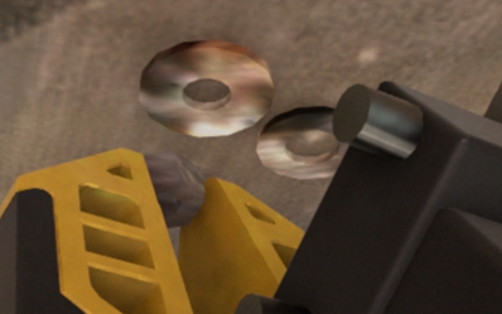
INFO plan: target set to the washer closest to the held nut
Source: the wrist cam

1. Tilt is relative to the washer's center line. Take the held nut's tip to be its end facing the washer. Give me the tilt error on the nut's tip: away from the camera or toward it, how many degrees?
Away from the camera, 5°
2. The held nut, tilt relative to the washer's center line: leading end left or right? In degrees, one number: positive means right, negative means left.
-3
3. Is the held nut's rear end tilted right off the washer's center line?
yes
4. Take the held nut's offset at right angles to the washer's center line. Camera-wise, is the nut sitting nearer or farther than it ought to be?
farther
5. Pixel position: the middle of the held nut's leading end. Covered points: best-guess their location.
x=160, y=178
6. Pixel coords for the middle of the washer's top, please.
x=206, y=94
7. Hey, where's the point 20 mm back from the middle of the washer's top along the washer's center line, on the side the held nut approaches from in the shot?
x=207, y=171
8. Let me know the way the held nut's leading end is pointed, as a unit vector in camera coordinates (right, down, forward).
[-0.05, -0.68, 0.74]
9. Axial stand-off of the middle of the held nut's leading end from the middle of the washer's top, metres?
0.021 m
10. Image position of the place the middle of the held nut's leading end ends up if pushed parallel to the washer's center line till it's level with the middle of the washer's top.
x=162, y=97
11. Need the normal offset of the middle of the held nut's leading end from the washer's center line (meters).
0.010 m
